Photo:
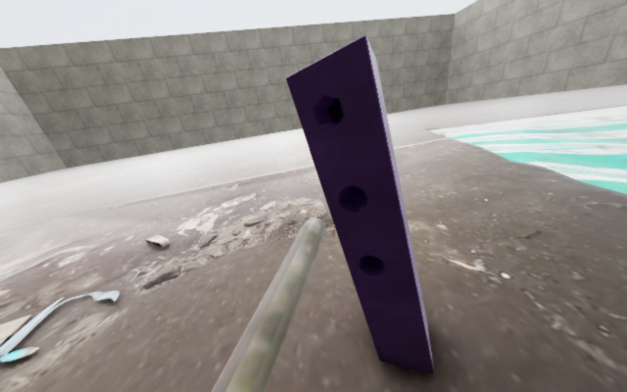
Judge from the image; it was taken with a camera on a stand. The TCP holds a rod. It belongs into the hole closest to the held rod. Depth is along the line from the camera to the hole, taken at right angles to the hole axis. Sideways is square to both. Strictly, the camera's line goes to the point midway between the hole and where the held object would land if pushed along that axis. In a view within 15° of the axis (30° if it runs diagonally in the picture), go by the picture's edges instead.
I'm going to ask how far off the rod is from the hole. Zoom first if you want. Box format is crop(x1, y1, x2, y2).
crop(280, 160, 390, 270)
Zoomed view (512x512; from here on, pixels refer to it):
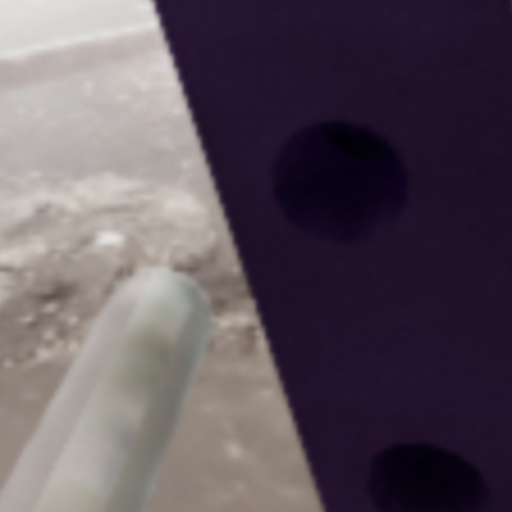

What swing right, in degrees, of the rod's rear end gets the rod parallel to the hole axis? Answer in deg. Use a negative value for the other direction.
-6

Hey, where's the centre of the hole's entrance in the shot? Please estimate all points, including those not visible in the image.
(337, 184)

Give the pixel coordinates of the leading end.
(169, 296)

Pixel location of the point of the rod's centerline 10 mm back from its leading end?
(126, 394)

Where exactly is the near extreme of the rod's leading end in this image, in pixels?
(186, 263)

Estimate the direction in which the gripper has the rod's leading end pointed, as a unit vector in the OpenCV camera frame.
[0.28, -0.50, 0.82]

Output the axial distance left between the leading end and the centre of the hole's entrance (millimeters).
24 mm

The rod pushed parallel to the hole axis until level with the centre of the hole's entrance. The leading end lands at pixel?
(258, 162)
